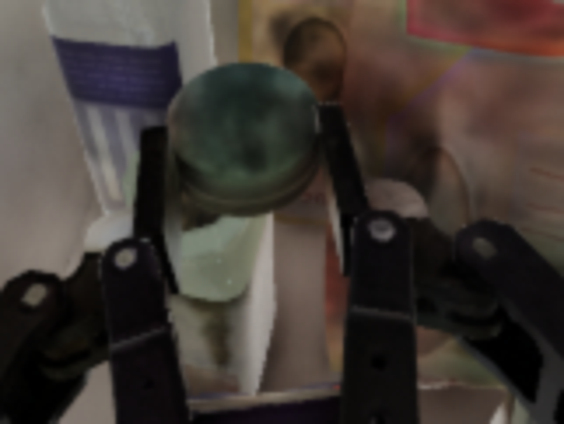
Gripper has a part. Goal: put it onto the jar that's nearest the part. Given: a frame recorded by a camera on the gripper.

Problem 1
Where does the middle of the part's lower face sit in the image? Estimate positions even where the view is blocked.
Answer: (245,151)
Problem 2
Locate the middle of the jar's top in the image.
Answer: (185,178)
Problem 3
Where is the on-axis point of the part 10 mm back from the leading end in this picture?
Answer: (243,128)
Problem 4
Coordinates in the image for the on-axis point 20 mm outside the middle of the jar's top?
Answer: (177,136)
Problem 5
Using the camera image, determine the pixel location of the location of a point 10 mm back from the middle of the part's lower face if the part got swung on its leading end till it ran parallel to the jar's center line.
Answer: (243,129)
